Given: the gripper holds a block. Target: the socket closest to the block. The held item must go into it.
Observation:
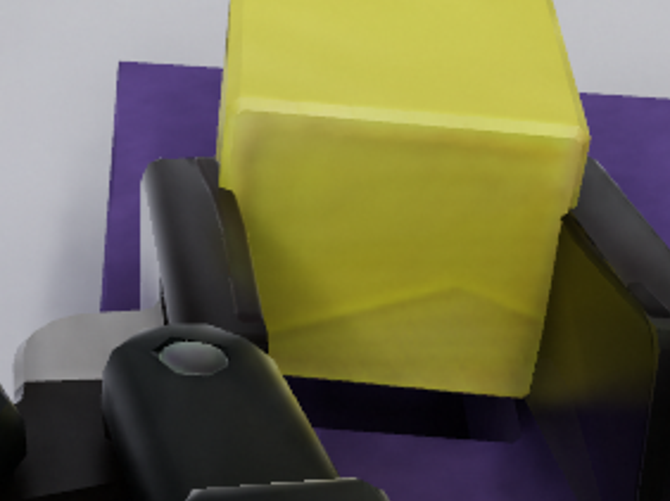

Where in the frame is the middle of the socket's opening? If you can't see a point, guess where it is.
(339, 326)
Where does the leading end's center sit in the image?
(361, 294)
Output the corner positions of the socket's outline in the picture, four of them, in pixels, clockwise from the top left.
(181, 225), (481, 247), (523, 444), (178, 417)
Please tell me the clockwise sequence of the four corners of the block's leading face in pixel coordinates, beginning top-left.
(211, 198), (501, 225), (534, 406), (202, 372)
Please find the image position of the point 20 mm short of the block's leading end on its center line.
(388, 124)
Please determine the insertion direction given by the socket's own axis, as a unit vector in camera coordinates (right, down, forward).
[-0.03, 0.85, 0.52]
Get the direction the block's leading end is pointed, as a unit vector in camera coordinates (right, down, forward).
[-0.03, 0.86, 0.51]
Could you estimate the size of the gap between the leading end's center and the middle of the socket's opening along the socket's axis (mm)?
4.6
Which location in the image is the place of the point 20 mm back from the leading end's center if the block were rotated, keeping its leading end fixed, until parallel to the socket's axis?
(388, 126)
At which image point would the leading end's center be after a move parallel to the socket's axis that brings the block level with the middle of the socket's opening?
(355, 330)
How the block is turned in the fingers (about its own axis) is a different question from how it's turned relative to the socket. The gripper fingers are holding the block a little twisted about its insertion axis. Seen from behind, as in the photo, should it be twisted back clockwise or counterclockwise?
Counterclockwise
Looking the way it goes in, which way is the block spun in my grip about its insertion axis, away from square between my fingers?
Clockwise
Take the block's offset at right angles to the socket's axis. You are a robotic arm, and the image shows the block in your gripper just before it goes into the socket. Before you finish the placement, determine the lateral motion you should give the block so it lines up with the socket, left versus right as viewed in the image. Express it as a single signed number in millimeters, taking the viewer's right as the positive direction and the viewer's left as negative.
-1.6 mm
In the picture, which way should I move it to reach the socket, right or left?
left
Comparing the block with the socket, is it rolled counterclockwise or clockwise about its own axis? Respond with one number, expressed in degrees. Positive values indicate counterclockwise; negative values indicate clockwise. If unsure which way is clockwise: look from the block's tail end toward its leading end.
-2
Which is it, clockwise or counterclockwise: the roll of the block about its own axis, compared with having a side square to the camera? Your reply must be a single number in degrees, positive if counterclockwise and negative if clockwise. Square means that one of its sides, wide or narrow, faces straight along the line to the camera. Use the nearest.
8
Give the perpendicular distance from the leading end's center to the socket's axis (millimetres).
1.6
